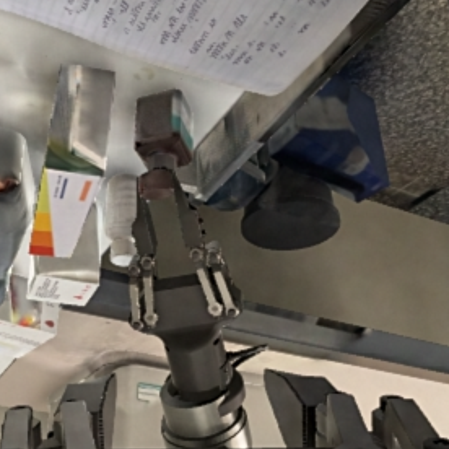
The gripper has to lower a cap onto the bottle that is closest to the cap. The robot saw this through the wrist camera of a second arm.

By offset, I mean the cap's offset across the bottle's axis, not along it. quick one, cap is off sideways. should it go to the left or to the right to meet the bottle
to the right
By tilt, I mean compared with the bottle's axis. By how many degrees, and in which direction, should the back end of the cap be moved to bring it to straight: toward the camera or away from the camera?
13°, toward the camera
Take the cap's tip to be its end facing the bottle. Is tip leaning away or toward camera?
toward
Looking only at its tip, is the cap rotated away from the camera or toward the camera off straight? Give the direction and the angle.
Toward the camera, 13°
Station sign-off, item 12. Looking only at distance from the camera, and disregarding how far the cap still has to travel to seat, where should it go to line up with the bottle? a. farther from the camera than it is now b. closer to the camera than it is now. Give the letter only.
a
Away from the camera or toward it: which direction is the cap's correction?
Away from the camera.
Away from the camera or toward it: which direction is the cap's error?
Toward the camera.
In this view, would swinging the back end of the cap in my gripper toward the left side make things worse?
No
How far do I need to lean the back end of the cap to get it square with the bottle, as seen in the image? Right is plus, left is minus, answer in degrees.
-6°
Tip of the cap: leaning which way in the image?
Left
